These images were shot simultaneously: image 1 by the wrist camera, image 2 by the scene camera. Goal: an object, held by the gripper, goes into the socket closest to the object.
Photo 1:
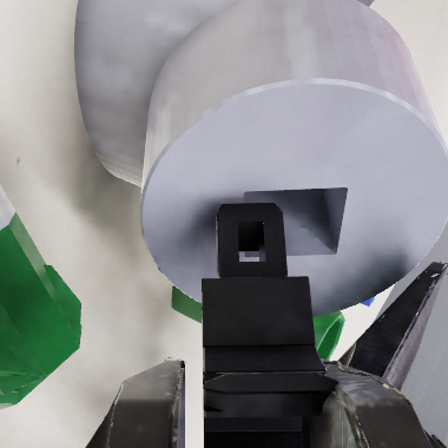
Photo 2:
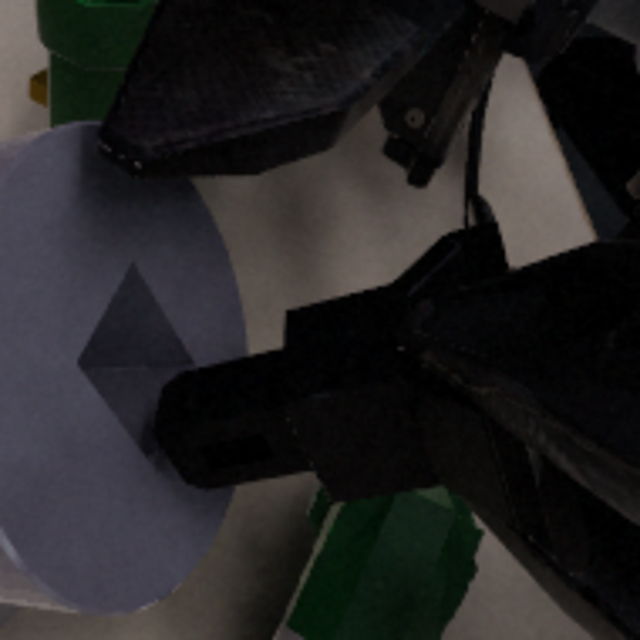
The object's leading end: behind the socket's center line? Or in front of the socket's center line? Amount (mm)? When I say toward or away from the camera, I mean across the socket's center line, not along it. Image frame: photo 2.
3.9 mm behind
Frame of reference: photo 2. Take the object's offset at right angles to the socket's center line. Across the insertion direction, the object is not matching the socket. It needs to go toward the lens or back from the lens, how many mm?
Toward the lens, 3.9 mm.
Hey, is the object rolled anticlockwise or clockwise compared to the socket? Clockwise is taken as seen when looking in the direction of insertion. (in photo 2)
Clockwise
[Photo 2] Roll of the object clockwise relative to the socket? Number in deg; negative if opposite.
2
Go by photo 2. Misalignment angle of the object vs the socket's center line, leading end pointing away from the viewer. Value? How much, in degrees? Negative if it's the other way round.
-9
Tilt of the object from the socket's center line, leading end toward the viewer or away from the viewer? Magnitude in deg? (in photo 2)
9° toward
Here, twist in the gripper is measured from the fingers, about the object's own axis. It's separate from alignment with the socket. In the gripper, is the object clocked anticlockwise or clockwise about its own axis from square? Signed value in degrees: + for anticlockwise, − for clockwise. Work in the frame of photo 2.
1
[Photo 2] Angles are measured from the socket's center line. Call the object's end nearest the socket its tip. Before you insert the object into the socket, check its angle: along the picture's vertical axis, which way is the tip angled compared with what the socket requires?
Down
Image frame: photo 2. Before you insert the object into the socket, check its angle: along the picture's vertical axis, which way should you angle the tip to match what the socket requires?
Up
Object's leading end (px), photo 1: [247, 215]
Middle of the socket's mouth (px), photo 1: [292, 224]
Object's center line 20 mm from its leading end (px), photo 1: [252, 308]
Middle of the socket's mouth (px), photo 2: [142, 363]
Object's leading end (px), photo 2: [172, 435]
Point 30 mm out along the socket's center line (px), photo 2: [375, 350]
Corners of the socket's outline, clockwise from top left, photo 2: [132, 261], [195, 364], [152, 465], [76, 363]
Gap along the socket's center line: 1.7 mm
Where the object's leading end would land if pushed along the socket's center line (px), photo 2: [161, 435]
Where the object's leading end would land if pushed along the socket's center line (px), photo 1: [247, 209]
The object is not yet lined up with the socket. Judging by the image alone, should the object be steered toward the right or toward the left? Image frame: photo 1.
Toward the right
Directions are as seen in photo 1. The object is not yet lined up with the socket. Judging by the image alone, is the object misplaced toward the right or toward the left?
Toward the left
